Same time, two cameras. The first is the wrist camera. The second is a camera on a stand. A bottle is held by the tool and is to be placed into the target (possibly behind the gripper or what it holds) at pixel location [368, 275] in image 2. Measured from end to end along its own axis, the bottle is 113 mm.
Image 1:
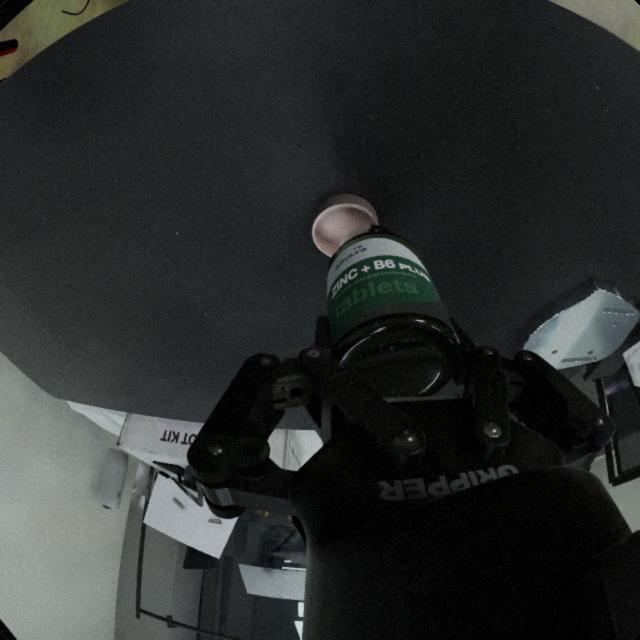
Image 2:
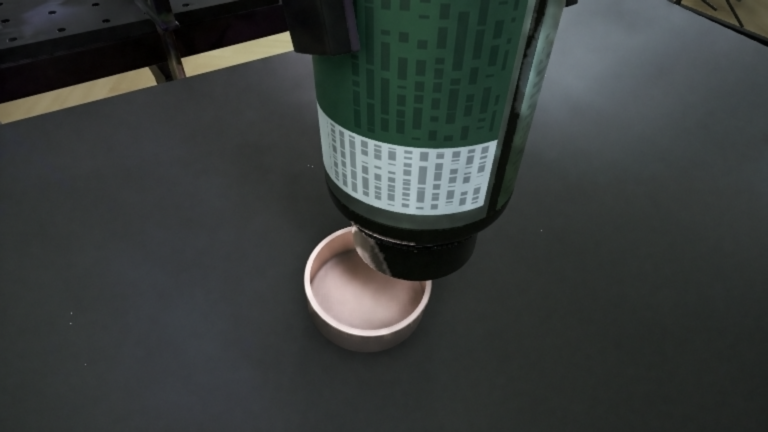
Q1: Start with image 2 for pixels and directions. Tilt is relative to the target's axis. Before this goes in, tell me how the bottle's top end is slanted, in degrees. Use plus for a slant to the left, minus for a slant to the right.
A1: +5°
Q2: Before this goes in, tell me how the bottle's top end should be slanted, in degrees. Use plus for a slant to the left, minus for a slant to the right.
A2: -5°
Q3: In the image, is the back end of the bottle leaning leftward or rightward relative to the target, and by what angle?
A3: Leftward, 5°
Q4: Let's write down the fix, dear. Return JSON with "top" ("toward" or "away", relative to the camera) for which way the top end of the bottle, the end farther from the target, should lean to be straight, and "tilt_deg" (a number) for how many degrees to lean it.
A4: {"top": "toward", "tilt_deg": 8}
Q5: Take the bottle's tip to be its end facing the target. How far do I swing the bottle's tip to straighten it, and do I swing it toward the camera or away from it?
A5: 8°, away from the camera
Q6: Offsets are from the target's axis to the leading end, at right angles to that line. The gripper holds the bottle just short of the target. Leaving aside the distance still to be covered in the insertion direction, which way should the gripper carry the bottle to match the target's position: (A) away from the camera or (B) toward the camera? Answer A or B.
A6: B
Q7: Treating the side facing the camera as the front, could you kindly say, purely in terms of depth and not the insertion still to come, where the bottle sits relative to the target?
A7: Behind it
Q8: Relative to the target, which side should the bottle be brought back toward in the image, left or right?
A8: Left
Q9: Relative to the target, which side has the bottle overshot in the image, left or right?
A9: Right
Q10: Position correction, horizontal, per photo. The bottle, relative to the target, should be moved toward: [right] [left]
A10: Left
